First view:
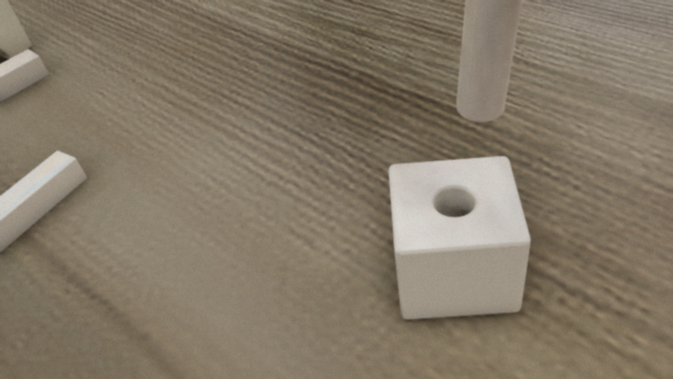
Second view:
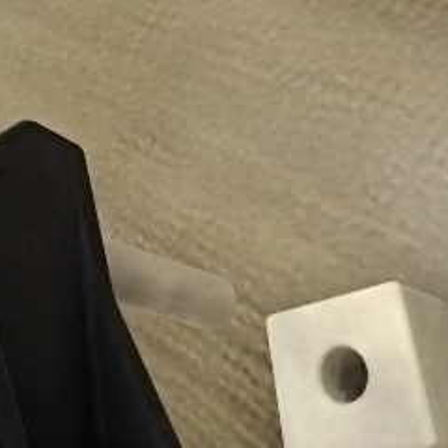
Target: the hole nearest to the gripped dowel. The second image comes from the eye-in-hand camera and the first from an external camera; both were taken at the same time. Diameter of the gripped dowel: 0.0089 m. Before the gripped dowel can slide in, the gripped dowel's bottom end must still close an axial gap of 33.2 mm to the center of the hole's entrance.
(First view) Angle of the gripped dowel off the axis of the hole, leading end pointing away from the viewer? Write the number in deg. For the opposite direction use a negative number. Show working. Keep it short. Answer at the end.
If it were straight, the gripped dowel would be seen about 52° from end-on
It's seen about 50° from end-on
Its rear end leans 52 - 50 = 2° toward the viewer, so its leading end points away from the viewer
=> 2

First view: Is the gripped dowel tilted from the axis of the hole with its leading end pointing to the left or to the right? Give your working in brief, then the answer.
Leading end at (480, 107)
20 mm back along its center line: (491, 13)
If it were straight, that would be at (483, 12)
The difference has a component of 7.8 px to the right
At about 6.24 px/mm, that's 7.8 / 6.24 = 1.2 mm
Its rear end leans asin(1.2 / 20) = 3° that way, so its leading end points to the left
=> left

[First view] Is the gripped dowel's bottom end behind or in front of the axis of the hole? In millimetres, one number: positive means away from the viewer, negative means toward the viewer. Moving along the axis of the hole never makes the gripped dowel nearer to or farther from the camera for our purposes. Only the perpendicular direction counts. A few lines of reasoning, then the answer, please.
The first view: leading end at (480, 107), hole at (454, 199)
The second view: leading end at (216, 303), hole at (341, 374)
Let g be the gap along the axis, d the offset away from the first view's camera, and s the offset to the right in the first view
s ≈ 4.9 mm
In the first view it looks 17.3 mm out along the axis: 0.69 g + 0.73 d - 0.02 s = 17.3
In the second view it looks -6.1 mm across the axis (down is positive): 0.97 d + 0.24 s = -6.1
Solving: g = 33.2 mm, d = -7.5 mm
=> -7.5

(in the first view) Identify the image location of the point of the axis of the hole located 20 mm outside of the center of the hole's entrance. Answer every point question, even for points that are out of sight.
(454, 134)

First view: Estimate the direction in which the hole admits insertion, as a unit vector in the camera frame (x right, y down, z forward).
[0.13, 0.70, 0.70]

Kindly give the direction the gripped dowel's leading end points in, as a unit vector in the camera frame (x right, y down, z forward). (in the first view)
[0.07, 0.68, 0.73]

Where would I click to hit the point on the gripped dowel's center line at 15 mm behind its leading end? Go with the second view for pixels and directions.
(157, 285)

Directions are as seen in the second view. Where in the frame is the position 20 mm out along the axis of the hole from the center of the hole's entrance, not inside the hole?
(284, 359)

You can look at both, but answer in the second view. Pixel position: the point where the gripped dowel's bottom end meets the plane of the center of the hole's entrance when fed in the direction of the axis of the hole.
(316, 333)

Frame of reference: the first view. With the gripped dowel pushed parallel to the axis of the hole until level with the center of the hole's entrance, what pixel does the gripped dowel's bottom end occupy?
(475, 224)
